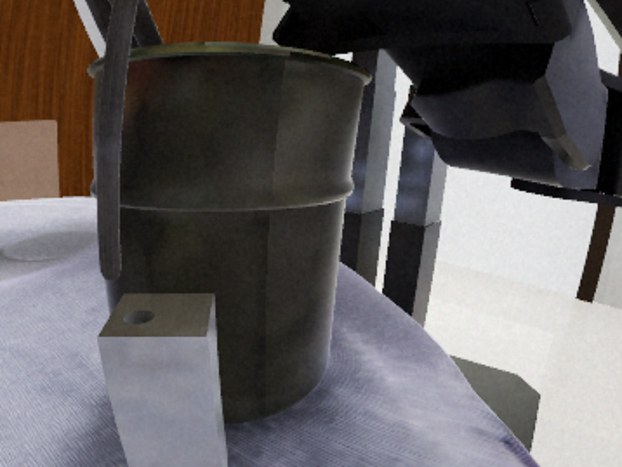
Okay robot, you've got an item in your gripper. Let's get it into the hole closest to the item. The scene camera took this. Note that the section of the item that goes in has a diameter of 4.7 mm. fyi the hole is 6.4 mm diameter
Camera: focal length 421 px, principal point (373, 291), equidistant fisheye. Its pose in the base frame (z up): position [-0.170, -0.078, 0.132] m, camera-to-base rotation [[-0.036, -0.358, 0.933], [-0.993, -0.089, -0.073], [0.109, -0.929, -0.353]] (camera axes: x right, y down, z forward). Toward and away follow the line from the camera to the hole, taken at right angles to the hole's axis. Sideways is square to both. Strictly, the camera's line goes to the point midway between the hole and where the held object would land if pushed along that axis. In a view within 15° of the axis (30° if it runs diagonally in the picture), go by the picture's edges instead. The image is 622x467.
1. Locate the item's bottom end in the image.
(111, 277)
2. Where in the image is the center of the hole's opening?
(139, 316)
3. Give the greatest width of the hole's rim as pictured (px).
31 px
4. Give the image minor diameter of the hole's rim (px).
13 px
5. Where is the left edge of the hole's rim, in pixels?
(123, 319)
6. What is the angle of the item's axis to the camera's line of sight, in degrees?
73°
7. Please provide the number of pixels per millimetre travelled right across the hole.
4.8
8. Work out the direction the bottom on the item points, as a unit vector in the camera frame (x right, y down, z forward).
[-0.12, 0.94, 0.32]
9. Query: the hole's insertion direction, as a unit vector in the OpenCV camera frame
[-0.11, 0.93, 0.35]
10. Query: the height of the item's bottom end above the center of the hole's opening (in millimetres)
7.3 mm
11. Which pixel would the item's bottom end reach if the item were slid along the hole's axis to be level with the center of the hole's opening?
(115, 311)
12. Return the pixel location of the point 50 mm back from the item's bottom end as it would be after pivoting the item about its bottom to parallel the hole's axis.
(115, 17)
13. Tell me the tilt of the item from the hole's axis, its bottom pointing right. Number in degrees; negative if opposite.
-1
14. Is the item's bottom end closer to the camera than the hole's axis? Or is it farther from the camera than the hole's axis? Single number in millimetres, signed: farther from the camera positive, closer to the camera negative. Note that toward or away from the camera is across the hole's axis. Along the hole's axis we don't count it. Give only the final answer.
4.4
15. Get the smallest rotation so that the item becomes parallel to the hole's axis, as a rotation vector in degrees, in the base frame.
[0, -2, 0]
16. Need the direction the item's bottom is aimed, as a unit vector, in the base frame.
[-0.04, 0.01, -1.00]
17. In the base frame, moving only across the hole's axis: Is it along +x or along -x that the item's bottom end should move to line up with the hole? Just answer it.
-x
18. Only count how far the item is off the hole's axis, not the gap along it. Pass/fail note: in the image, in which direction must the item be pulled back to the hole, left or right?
Right
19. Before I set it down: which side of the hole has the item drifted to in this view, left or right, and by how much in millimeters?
Left, 4.9 millimeters
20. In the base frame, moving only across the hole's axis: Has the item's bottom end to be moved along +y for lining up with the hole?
No
